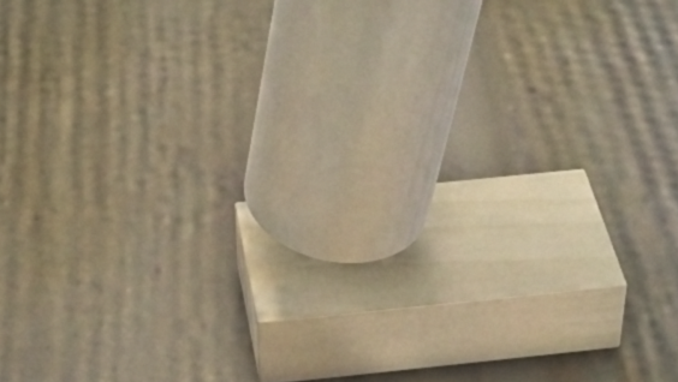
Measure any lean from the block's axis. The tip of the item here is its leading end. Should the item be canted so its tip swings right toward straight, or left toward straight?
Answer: Right
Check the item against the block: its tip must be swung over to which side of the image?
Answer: Right
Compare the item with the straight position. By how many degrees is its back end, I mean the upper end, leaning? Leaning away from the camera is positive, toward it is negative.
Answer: -2°
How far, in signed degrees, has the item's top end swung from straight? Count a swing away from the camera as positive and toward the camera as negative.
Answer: -2°
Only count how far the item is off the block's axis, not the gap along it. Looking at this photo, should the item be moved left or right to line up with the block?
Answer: It should be moved right.
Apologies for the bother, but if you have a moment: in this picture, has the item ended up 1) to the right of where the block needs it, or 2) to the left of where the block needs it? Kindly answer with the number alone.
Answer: 2
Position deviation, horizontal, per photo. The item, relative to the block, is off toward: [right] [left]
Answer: Left
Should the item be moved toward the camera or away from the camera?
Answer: away from the camera
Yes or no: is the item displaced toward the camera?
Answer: Yes
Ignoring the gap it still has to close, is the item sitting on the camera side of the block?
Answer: Yes
